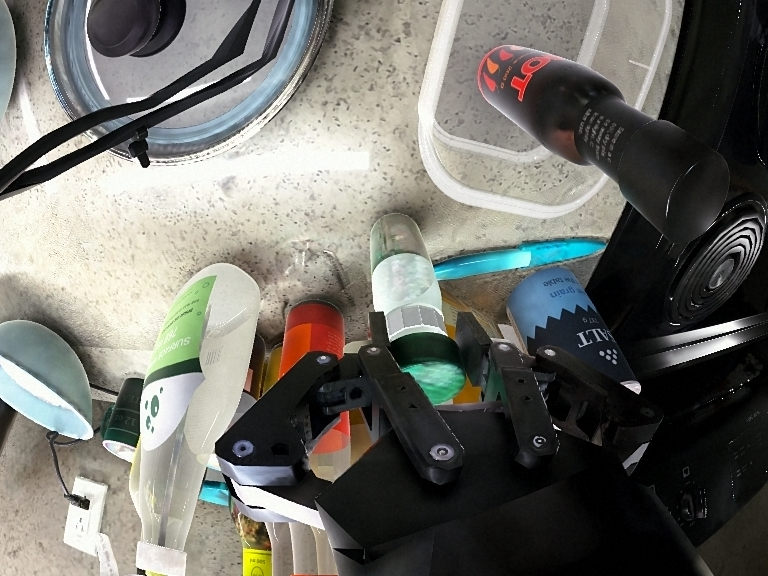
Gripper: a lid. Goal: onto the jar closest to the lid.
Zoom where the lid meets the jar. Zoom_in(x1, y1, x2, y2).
zoom_in(340, 270, 480, 410)
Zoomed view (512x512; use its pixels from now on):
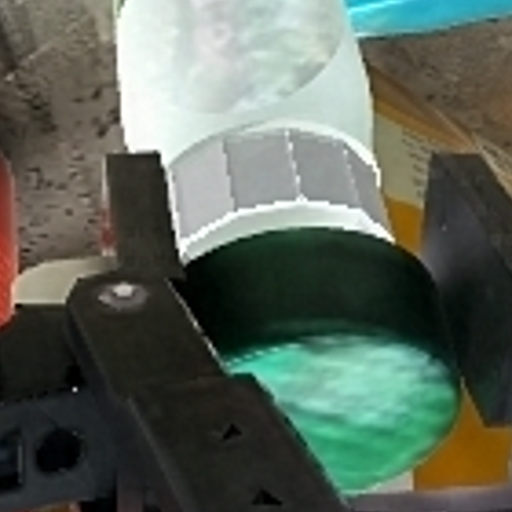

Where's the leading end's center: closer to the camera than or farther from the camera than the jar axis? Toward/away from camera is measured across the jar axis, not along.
closer

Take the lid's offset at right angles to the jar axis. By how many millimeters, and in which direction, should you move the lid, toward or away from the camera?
8 mm away from the camera

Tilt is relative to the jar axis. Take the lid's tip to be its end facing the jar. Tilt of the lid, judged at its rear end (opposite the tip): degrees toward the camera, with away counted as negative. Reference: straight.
3°

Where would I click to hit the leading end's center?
(291, 324)

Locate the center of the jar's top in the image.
(278, 278)

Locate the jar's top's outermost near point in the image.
(263, 202)

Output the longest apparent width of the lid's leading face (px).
301 px

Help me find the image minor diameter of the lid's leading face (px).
180 px

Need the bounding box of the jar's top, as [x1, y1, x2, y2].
[157, 199, 395, 345]

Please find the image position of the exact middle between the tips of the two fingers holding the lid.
(288, 213)

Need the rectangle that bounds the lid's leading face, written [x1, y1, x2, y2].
[140, 223, 437, 408]

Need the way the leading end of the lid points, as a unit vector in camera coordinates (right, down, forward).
[-0.07, -0.65, 0.76]

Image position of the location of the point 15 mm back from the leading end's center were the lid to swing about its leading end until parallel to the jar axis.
(309, 417)

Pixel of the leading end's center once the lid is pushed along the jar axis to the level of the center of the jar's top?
(276, 246)
